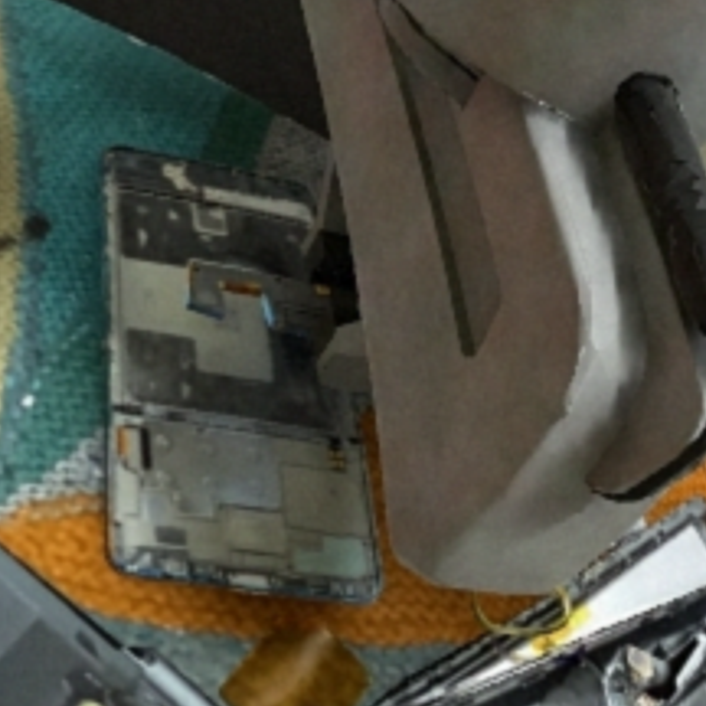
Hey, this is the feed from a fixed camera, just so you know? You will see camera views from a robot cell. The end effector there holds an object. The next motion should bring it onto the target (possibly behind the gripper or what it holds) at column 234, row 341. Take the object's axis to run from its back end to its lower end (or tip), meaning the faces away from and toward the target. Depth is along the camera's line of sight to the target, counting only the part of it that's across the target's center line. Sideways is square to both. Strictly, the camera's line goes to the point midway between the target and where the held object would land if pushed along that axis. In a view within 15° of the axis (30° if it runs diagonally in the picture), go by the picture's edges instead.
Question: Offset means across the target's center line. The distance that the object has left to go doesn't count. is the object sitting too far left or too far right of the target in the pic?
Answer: too far right

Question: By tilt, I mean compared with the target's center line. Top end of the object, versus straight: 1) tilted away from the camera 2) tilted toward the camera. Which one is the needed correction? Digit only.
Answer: 1

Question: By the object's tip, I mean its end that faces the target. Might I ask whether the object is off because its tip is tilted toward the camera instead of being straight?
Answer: No

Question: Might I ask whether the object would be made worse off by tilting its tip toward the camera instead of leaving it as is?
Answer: No
